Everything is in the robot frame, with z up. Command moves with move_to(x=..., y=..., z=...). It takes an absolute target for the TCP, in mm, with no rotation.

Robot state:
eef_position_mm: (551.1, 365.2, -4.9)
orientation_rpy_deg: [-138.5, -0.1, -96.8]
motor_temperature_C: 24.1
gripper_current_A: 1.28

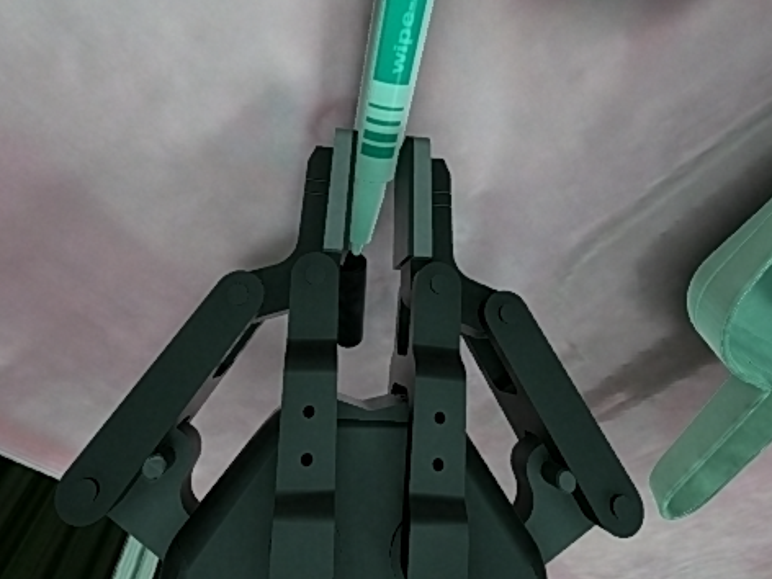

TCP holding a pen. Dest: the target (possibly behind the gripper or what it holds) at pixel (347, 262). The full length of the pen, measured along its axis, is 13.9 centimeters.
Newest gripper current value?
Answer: 1.28 A
